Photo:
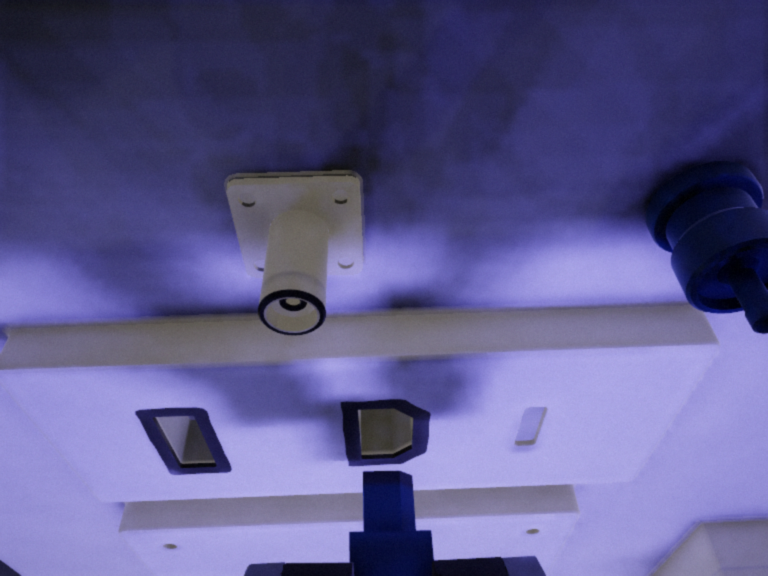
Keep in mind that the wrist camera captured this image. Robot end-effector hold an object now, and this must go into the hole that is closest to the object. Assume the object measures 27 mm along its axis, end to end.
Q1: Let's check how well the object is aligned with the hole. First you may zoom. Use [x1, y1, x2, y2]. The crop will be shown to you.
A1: [260, 336, 500, 576]
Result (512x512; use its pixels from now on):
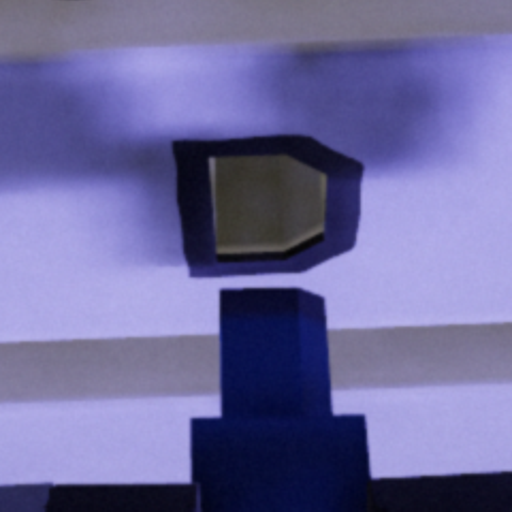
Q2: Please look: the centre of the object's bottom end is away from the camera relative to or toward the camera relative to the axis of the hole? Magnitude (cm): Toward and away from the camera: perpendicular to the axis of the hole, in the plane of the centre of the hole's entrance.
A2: toward, 0.02 cm
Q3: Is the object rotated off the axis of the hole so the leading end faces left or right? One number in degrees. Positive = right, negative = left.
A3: 0
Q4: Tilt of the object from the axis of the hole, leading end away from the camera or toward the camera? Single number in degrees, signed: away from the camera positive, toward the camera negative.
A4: -3
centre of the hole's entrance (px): [269, 211]
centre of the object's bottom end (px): [273, 328]
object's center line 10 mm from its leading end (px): [278, 456]
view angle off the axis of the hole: 61°
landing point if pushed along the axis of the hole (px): [268, 210]
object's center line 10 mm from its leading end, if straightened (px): [279, 453]
